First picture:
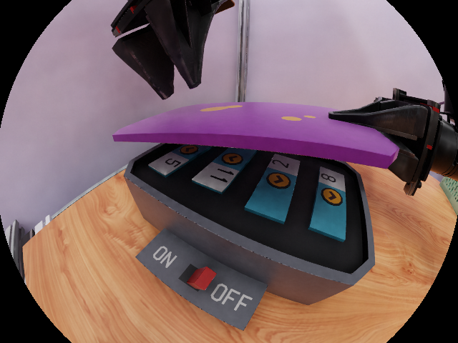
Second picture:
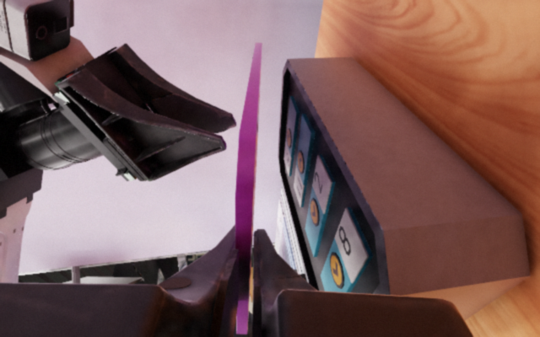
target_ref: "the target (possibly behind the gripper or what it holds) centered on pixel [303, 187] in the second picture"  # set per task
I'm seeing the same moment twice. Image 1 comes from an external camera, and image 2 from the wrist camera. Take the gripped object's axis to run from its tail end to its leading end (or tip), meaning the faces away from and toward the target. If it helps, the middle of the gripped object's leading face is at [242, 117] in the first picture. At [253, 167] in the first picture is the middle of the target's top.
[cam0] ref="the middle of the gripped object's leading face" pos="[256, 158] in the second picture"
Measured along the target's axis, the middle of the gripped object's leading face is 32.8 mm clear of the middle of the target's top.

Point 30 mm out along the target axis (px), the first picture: [258, 131]
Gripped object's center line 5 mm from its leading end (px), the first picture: [241, 111]
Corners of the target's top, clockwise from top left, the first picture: [115, 169], [202, 121], [358, 166], [375, 290]
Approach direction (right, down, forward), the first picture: [-0.03, 0.81, 0.59]
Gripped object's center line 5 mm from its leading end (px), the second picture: [249, 158]
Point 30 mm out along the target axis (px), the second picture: [263, 191]
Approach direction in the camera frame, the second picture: [0.99, -0.08, 0.13]
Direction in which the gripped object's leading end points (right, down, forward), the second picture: [1.00, 0.05, 0.05]
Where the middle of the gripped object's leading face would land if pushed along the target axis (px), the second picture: [299, 155]
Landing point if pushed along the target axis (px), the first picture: [239, 152]
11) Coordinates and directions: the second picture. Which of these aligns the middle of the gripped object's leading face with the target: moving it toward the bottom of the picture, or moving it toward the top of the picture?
Down
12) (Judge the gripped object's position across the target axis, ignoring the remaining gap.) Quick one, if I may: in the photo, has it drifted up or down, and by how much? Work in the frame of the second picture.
Up, 24.6 mm
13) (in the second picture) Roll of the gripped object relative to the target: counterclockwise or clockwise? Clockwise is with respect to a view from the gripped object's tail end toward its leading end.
Counterclockwise
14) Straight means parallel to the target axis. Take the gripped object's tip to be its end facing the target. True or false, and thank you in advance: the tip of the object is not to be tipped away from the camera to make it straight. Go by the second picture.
False
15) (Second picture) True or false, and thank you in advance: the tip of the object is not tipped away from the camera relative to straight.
True
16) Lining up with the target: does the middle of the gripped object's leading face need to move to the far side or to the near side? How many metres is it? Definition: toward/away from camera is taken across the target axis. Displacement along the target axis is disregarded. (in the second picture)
Near side, 0.0040 m
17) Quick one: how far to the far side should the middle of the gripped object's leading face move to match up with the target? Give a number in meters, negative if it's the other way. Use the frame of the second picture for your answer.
-0.0040
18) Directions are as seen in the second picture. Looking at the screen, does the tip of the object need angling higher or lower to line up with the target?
Higher
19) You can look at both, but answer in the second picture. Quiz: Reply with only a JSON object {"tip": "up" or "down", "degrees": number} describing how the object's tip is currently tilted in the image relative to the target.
{"tip": "down", "degrees": 8}
